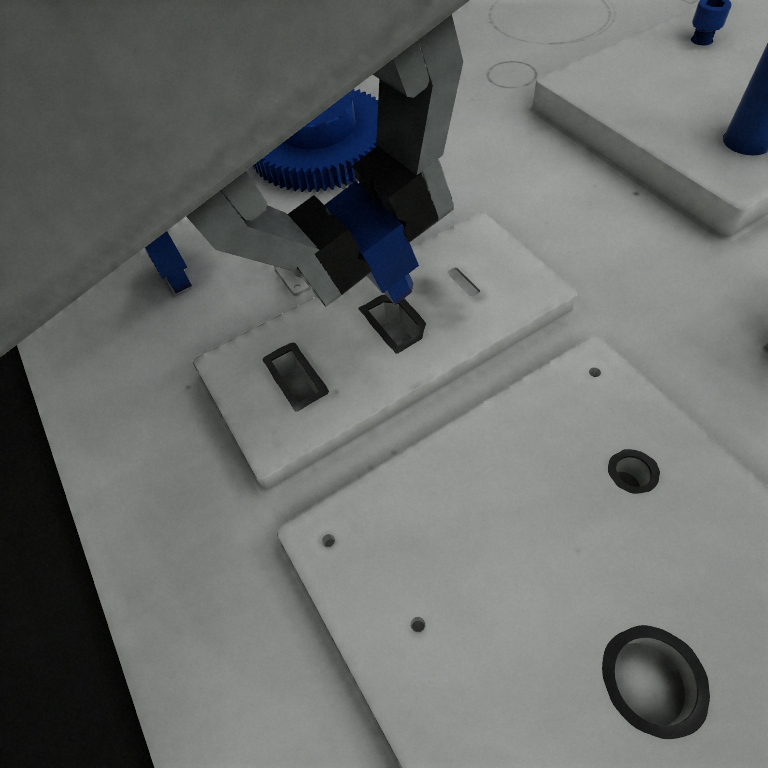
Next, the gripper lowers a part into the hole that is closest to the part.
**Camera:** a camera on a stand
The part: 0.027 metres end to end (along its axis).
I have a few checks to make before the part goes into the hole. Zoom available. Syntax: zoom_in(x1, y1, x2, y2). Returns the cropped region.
zoom_in(250, 170, 480, 400)
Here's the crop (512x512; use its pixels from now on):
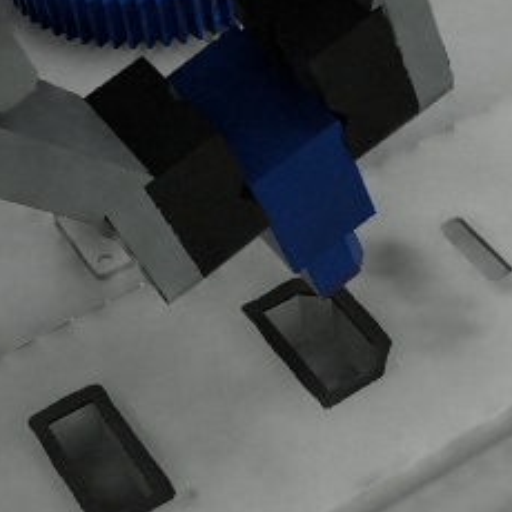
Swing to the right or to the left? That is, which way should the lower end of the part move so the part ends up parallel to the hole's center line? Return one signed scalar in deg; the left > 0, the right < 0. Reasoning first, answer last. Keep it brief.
Lower end at [311, 243]
20 mm back along its center line: [262, 143]
If it were straight, that would be at [299, 121]
The difference has a component of 39.3 px to the left
At about 8.69 px/mm, that's 39.3 / 8.69 = 4.5 mm
Its upper end leans asin(4.5 / 20) = 13° that way, so its lower end points to the right
Final answer: 13
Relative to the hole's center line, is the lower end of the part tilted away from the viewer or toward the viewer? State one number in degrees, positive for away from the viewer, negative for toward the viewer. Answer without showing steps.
6
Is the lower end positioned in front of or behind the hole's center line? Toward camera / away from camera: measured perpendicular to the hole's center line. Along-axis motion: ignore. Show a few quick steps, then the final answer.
Lower end at [311, 243], hole at [323, 334]
Gap along the axis ≈ 23.1 mm
Pushed straight in, it lands at [323, 355]
Its miss has a component of 21.3 px toward the viewer
Scale that way ≈ 5.4 px/mm
Offset = 21.3 / 5.4 = 3.9 mm
Final answer: In front
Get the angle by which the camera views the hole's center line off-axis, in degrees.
40°
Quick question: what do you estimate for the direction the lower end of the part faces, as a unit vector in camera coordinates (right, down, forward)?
[0.29, 0.42, 0.86]
